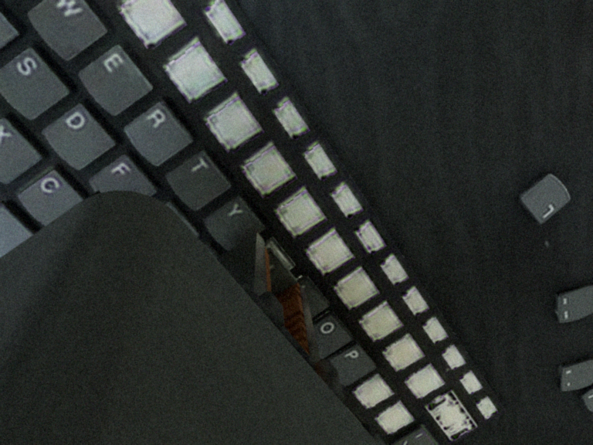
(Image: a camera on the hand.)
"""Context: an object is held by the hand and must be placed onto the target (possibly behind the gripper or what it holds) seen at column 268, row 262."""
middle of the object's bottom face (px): (264, 276)
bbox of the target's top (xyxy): [240, 237, 295, 287]
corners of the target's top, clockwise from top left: (240, 259), (273, 237), (295, 265), (263, 287)
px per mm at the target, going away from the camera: 2.5
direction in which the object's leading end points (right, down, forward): [-0.07, -0.46, 0.89]
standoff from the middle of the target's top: 13.7 mm
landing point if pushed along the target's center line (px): (258, 255)
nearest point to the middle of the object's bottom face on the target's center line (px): (274, 284)
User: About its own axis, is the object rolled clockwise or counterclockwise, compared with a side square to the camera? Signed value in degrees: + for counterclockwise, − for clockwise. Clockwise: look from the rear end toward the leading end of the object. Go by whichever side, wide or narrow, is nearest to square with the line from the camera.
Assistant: 33
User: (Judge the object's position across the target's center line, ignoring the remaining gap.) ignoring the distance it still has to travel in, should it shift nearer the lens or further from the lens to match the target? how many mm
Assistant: further from the lens, 3.9 mm
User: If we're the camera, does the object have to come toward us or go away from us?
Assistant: away from us
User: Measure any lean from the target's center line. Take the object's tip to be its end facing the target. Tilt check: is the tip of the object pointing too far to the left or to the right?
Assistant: right
